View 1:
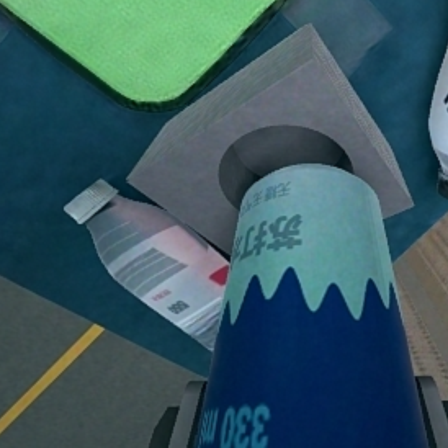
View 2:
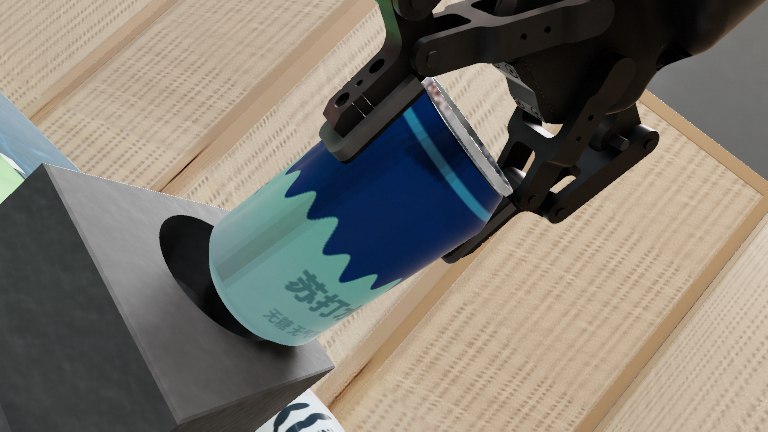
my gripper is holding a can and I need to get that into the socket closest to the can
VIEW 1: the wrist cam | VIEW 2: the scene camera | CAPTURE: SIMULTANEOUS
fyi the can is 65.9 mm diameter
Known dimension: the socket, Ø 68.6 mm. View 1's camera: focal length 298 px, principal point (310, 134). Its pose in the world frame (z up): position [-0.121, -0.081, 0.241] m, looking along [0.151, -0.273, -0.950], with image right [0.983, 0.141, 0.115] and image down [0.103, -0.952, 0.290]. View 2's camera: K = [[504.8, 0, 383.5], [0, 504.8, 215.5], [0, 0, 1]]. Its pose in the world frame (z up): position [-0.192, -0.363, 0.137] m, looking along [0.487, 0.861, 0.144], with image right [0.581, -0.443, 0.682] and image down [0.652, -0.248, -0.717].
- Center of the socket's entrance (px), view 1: (286, 181)
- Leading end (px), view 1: (310, 197)
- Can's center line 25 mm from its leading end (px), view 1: (310, 245)
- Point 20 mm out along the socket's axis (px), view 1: (284, 212)
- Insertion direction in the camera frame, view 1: [-0.02, -0.56, 0.83]
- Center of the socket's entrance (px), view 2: (225, 275)
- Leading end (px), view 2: (256, 286)
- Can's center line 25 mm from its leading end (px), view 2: (298, 257)
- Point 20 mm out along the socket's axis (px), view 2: (258, 246)
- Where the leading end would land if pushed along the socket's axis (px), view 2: (246, 295)
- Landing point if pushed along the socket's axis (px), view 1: (310, 189)

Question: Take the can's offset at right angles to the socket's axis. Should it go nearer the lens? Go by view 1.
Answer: Yes

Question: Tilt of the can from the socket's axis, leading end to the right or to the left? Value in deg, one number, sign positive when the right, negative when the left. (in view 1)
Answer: +0.6

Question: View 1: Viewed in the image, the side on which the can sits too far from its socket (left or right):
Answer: Right

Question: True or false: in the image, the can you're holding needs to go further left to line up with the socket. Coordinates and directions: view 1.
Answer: True

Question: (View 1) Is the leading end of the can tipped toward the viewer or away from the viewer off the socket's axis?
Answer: Toward

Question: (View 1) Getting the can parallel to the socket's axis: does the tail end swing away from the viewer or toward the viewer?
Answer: Toward

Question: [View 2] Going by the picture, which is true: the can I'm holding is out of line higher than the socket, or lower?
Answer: lower

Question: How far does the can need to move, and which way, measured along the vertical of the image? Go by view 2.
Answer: 12.8 mm toward the top
